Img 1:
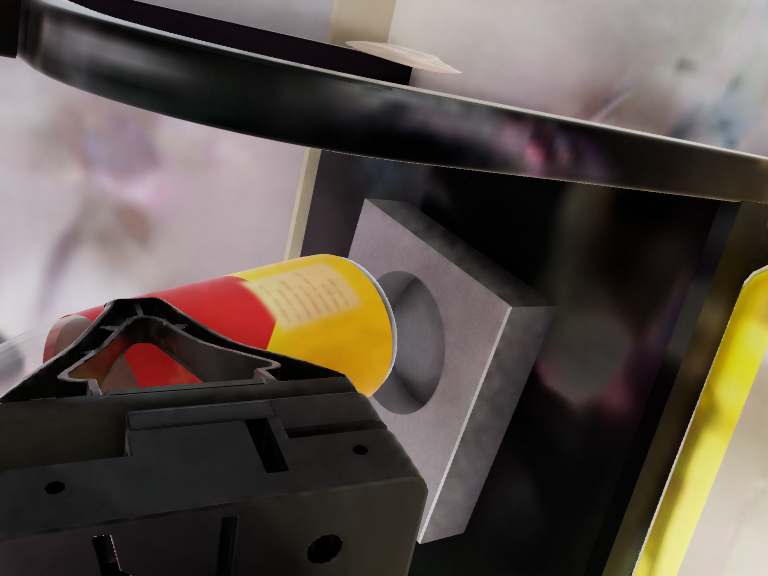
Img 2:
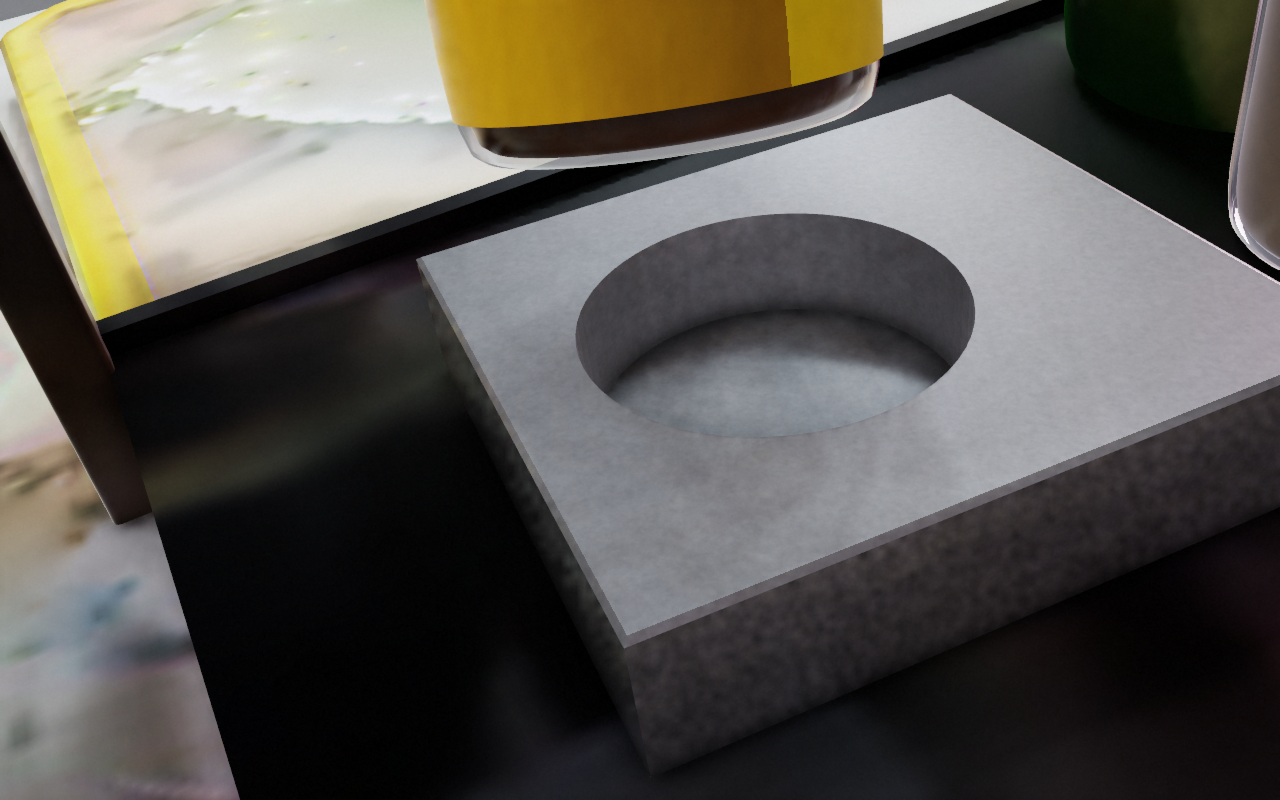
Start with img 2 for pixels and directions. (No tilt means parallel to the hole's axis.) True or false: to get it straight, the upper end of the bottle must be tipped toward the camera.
True
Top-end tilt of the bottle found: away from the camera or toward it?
The top end is tilted 17° away from the camera.
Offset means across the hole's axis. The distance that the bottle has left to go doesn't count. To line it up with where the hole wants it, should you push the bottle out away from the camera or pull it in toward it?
Push out
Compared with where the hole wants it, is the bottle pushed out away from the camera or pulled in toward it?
Pulled in
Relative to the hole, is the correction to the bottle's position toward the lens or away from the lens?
Away from the lens
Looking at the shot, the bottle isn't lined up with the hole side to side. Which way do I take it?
Right
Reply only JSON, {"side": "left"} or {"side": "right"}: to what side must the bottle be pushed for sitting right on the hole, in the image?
{"side": "right"}
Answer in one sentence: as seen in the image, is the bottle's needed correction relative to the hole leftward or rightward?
Its needed correction is rightward.
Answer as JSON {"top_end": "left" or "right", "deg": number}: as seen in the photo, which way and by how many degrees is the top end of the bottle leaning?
{"top_end": "left", "deg": 2}
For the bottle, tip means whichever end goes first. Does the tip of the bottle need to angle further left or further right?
Further left
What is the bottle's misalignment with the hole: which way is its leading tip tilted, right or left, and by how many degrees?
Right, 2 degrees
